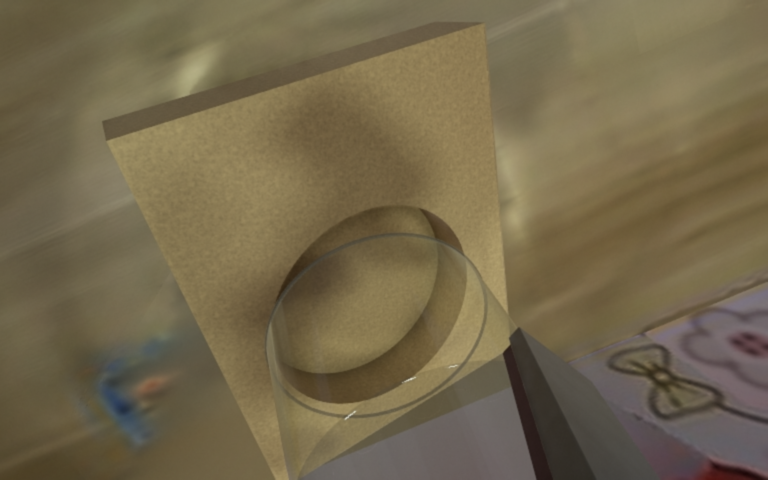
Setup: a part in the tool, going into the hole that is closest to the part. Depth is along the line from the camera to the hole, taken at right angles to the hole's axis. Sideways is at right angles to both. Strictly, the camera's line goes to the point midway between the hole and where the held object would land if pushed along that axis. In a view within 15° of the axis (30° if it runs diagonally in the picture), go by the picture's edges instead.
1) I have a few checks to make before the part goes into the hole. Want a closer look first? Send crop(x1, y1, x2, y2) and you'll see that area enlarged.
crop(190, 20, 650, 480)
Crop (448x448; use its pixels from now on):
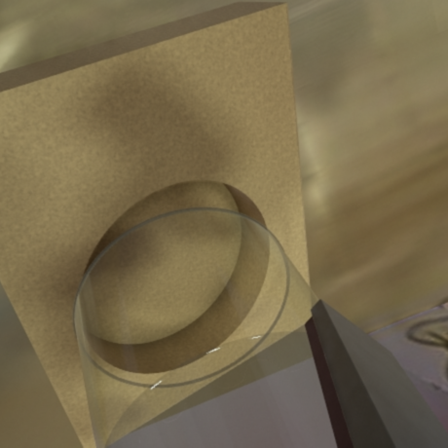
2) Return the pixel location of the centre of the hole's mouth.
(183, 282)
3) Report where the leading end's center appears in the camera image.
(186, 305)
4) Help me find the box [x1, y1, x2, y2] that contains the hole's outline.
[79, 180, 269, 373]
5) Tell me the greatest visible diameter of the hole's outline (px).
218
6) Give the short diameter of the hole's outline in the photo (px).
161
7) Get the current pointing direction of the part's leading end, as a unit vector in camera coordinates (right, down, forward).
[-0.27, -0.47, 0.84]
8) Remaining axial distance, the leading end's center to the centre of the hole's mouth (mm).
10 mm
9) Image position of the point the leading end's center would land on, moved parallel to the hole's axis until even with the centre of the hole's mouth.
(172, 290)
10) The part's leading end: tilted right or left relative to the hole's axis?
right
